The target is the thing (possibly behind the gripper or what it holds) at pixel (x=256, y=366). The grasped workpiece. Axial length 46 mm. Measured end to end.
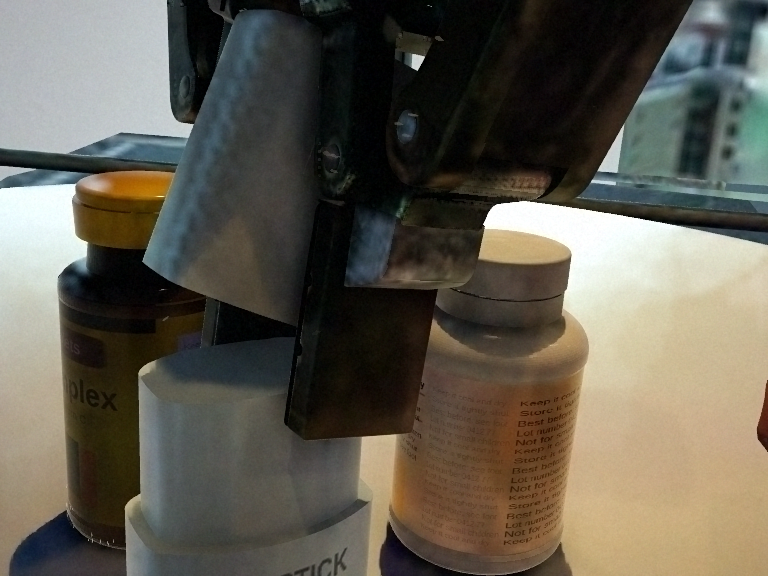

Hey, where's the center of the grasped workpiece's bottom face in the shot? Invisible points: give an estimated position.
(271, 307)
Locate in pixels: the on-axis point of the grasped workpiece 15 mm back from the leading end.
(302, 226)
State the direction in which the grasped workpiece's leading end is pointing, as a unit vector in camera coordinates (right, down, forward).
[-0.36, 0.93, 0.05]
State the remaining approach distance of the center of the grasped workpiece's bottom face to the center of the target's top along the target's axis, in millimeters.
11.5 mm
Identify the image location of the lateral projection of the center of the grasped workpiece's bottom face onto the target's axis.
(257, 305)
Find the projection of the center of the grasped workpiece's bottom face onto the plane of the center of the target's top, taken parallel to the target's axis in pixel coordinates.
(270, 368)
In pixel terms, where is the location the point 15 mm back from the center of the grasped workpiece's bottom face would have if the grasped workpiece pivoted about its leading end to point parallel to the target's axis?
(274, 223)
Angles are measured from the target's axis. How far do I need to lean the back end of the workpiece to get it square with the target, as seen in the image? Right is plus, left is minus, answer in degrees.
-19°
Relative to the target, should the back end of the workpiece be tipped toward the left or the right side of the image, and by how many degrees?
Toward the left side, 19 degrees
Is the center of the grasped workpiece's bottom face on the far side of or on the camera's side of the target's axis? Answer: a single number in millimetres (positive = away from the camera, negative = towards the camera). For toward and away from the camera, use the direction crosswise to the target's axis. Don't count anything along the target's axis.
-0.7
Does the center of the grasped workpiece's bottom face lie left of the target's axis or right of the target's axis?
right
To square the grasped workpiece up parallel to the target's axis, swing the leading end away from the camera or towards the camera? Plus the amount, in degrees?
12 degrees away
